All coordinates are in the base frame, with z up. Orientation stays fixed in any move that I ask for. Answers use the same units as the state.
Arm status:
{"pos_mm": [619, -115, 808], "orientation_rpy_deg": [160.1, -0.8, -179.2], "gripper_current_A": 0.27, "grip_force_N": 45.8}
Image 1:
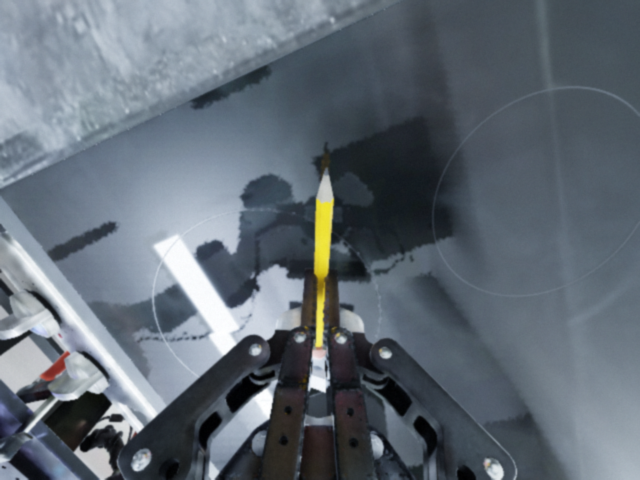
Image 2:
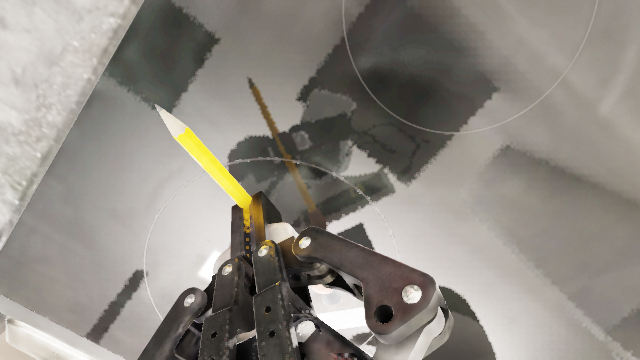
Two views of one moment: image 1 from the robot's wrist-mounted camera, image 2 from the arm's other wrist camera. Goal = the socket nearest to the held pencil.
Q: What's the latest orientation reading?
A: [160.1, -0.8, -179.2]
